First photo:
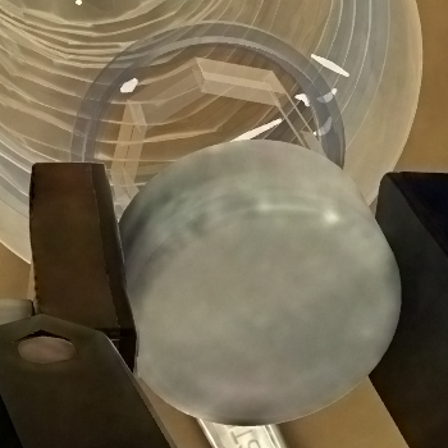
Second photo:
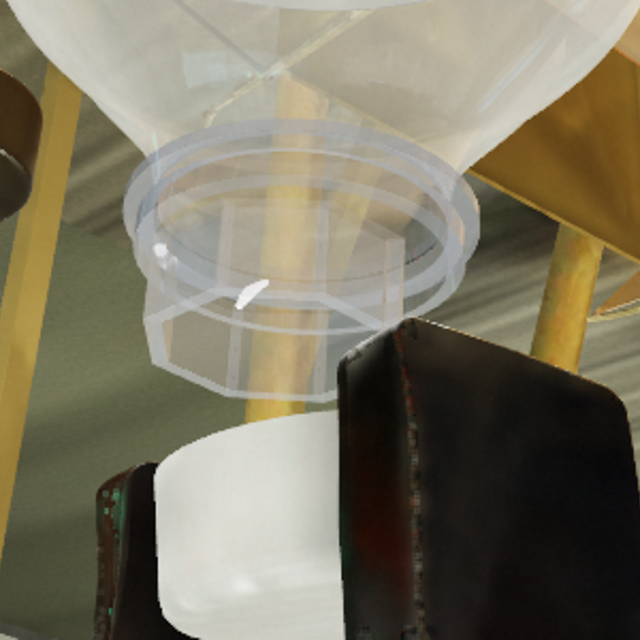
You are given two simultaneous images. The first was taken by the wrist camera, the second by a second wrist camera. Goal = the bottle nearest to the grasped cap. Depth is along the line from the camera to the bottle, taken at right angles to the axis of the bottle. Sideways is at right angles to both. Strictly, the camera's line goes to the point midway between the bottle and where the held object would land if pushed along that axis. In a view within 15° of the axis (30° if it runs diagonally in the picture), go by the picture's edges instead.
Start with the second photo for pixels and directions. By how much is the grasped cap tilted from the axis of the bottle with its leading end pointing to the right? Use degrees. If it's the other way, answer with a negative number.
-10
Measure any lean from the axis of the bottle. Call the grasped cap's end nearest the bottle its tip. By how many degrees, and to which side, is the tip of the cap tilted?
10° to the left
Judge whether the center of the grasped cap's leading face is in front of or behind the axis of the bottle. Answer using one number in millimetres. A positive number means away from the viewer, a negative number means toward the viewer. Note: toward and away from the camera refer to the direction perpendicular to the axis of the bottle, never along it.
1.6
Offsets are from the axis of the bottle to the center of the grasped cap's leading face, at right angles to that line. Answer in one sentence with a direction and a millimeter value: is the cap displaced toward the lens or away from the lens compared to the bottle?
It is displaced 1.6 mm away from the lens.
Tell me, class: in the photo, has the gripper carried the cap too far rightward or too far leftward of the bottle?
It has carried it too far rightward.
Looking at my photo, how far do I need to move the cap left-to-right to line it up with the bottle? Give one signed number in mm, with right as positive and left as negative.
-4.5 mm
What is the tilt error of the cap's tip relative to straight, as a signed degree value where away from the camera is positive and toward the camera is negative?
-4°
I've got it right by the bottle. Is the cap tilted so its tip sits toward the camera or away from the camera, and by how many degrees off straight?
Tip toward the camera, 4°
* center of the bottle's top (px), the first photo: [221, 180]
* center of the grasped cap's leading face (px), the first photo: [241, 256]
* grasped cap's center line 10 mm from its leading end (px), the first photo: [259, 317]
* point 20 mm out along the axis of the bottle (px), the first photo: [251, 258]
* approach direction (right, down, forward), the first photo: [0.00, -0.32, 0.95]
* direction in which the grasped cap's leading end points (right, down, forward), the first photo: [-0.03, -0.49, 0.87]
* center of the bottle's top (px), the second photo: [273, 349]
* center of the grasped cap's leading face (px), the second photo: [323, 465]
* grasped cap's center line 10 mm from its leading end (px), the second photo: [340, 594]
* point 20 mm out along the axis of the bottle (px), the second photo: [257, 594]
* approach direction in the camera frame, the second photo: [0.10, -0.85, 0.52]
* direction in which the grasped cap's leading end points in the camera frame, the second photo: [-0.08, -0.88, 0.46]
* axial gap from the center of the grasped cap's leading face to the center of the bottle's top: 8.9 mm
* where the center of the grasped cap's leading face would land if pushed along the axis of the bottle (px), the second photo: [328, 361]
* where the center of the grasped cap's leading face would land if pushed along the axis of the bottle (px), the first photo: [228, 222]
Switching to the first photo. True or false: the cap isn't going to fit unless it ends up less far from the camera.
True
